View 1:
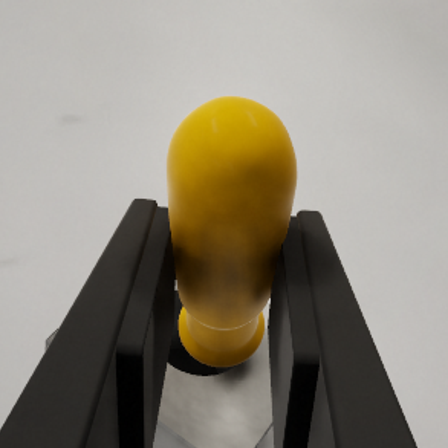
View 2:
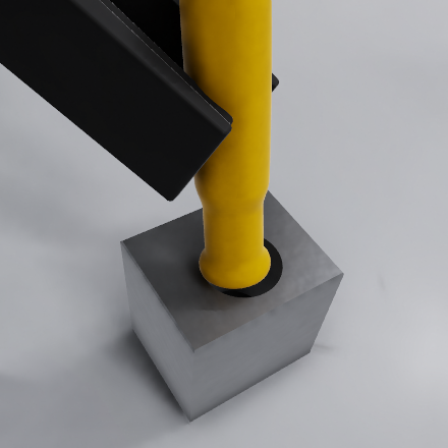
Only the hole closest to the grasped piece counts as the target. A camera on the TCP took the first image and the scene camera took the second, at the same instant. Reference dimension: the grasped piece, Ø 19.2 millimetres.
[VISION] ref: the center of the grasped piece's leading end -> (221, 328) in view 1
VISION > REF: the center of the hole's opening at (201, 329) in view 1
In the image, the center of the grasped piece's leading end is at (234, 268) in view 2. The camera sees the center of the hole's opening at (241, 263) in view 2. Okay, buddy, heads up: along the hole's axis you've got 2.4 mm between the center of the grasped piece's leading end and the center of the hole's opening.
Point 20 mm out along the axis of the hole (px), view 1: (219, 281)
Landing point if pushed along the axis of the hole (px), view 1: (219, 333)
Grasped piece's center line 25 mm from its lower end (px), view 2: (232, 187)
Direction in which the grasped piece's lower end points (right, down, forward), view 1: [-0.10, 0.37, 0.92]
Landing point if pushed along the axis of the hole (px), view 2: (234, 273)
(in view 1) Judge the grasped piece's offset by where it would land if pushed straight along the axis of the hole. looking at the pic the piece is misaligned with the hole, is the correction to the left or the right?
to the left
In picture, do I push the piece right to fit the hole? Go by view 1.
No
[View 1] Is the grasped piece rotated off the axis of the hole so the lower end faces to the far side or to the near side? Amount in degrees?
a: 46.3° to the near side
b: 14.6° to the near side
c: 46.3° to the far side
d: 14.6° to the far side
d
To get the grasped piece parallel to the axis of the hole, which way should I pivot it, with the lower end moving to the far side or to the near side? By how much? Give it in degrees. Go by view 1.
14.6° to the near side
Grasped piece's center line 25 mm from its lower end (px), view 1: (224, 286)
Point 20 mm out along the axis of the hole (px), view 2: (249, 214)
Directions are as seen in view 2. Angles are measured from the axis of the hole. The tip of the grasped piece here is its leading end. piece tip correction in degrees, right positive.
-8.4
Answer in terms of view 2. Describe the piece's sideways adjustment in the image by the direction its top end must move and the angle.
Right, 8.4°
